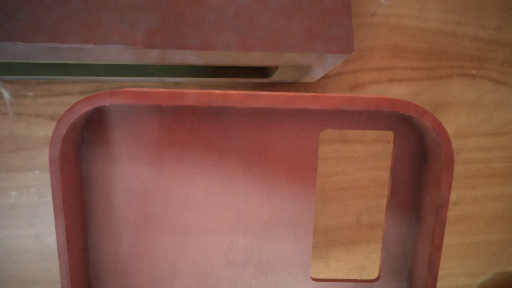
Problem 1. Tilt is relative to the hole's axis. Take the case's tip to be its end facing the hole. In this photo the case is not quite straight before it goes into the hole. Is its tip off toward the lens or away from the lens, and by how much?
Toward the lens, 17°
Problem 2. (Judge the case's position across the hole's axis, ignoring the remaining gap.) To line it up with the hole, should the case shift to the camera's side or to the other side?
the other side
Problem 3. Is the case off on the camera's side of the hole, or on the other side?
the camera's side
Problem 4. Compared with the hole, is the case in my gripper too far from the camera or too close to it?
It's too close to the camera.
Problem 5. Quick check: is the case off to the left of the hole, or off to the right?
It's off to the right.
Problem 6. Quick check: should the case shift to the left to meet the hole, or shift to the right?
It should shift to the left.
